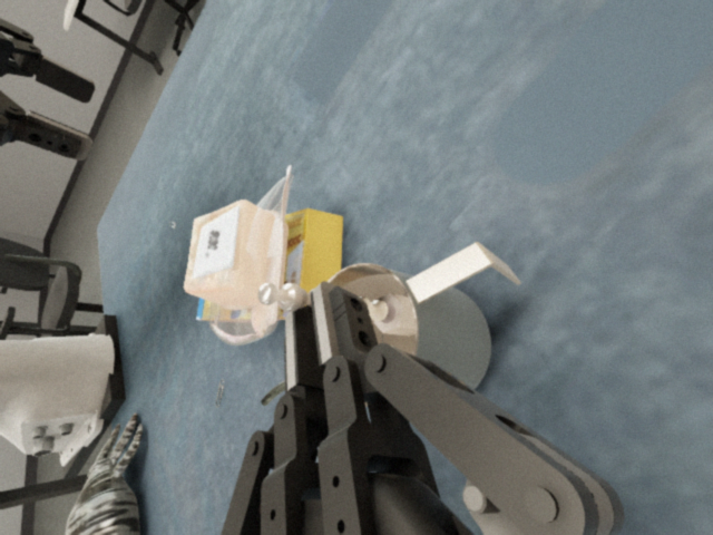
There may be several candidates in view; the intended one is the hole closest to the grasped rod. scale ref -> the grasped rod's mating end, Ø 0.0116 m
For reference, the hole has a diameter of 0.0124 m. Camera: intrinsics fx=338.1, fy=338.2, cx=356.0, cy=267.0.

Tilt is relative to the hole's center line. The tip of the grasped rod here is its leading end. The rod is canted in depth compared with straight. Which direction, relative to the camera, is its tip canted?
Away from the camera
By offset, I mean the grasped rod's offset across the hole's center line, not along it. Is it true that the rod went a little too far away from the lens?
No
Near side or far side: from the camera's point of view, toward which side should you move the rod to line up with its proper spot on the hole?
Far side
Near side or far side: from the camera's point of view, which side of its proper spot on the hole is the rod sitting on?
Near side
